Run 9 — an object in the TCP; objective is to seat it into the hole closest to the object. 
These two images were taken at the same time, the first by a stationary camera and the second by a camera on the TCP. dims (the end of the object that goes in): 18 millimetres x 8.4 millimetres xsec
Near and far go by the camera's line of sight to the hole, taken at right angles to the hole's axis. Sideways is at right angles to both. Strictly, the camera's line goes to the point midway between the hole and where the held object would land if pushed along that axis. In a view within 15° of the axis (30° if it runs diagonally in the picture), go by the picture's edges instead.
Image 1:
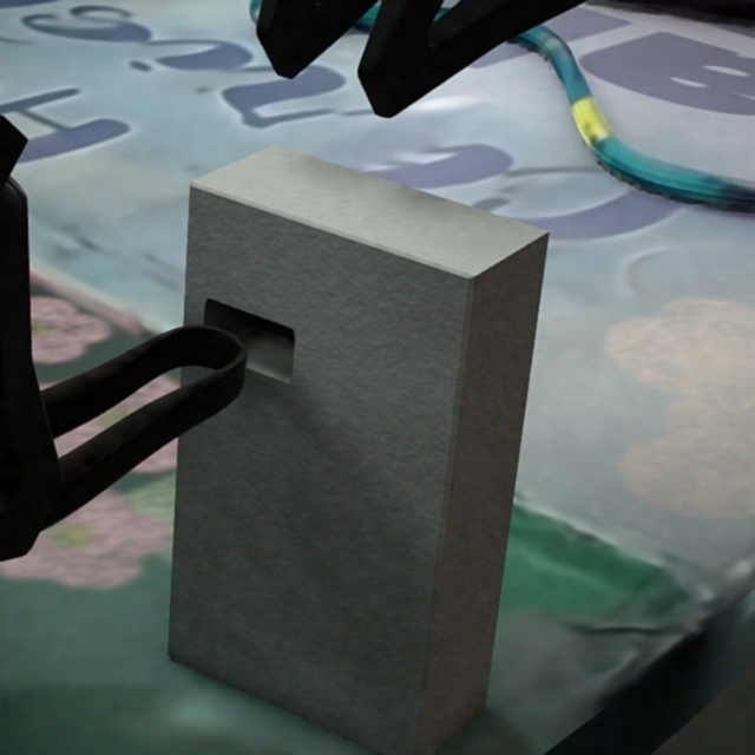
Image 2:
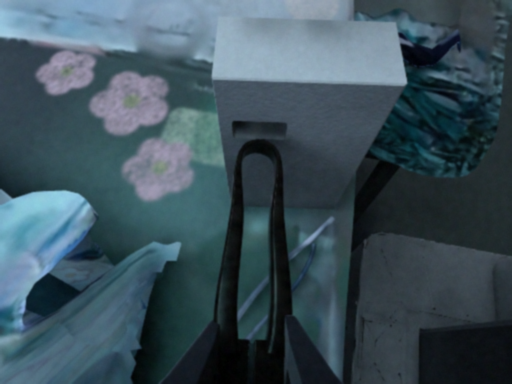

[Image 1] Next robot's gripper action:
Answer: Roll the object 6° counterclockwise, as seen from its tail end. Then push it straight in.
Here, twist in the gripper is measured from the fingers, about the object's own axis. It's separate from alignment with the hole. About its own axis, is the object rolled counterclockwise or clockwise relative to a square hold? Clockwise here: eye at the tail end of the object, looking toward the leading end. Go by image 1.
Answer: Clockwise
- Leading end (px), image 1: (228, 350)
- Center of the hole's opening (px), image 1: (248, 340)
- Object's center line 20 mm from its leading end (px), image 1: (162, 387)
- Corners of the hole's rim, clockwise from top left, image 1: (205, 296), (295, 329), (291, 384), (202, 351)
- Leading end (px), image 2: (259, 144)
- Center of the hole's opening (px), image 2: (259, 130)
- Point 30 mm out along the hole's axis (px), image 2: (256, 201)
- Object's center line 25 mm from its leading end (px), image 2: (257, 204)
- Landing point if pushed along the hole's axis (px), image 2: (259, 130)
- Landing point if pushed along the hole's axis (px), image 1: (248, 339)
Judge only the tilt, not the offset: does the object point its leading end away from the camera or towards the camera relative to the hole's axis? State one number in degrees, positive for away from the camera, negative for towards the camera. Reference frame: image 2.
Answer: 0
